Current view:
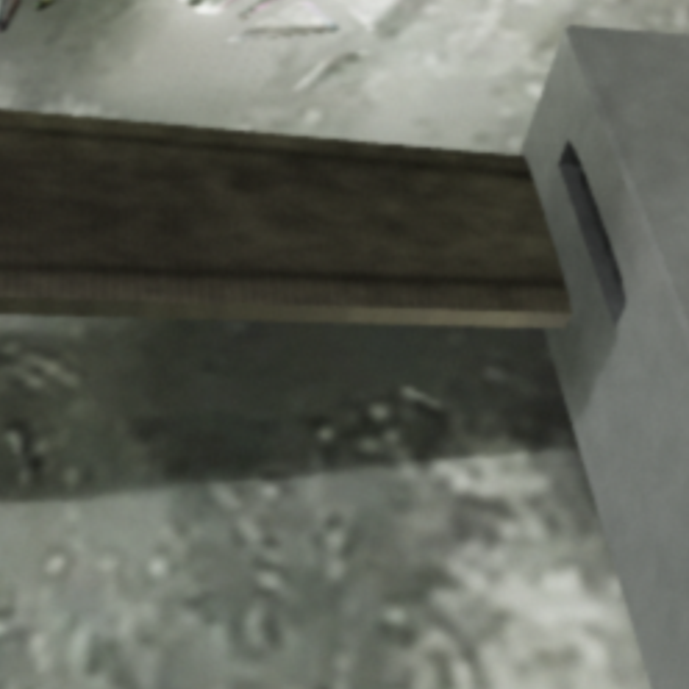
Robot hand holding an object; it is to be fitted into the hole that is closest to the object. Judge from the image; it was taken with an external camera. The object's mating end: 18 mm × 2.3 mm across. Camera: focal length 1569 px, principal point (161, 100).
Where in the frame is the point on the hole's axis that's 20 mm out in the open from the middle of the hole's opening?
(353, 209)
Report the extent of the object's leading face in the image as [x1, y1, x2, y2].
[518, 157, 573, 326]
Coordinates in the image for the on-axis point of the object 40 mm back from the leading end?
(50, 205)
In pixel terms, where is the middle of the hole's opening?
(591, 226)
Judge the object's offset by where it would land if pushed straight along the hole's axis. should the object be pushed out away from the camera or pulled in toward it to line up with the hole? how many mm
pushed out away from the camera, 1.6 mm
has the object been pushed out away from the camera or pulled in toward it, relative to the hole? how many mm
pulled in toward the camera, 1.6 mm
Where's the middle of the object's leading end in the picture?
(544, 236)
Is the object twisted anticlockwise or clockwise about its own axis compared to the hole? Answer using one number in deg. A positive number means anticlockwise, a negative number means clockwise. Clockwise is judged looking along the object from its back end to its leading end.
-3
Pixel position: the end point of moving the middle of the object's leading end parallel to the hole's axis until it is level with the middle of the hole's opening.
(598, 240)
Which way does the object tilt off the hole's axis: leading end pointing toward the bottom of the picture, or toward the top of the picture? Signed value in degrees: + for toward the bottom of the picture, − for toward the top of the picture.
0
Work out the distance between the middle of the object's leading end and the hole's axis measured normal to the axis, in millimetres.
1.9 mm
